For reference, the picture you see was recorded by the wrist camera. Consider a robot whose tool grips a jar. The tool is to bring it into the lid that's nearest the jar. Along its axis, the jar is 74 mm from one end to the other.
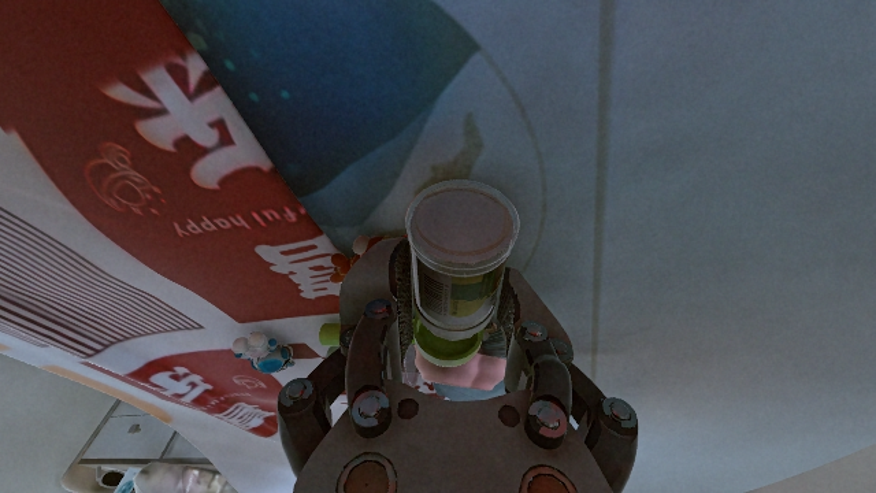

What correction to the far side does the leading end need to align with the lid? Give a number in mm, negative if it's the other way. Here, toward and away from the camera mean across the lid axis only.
2

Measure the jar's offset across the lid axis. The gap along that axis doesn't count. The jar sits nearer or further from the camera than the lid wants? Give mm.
Nearer, 2 mm.

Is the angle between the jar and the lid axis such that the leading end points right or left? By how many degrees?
0 degrees

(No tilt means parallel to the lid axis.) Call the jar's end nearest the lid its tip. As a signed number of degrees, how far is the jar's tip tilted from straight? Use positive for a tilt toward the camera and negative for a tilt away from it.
-6°

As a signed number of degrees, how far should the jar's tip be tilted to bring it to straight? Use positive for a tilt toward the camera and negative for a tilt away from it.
+6°

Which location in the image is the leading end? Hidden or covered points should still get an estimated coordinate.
[453, 308]

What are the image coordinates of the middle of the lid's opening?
[448, 326]

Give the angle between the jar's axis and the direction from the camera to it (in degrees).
27 degrees

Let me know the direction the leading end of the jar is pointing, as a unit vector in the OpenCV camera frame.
[-0.01, 0.61, 0.79]

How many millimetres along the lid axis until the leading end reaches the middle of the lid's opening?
24 mm

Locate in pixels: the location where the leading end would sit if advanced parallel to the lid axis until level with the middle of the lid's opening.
[451, 330]

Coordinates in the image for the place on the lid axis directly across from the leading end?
[450, 304]

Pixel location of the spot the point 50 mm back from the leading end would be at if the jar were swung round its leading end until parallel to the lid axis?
[459, 245]
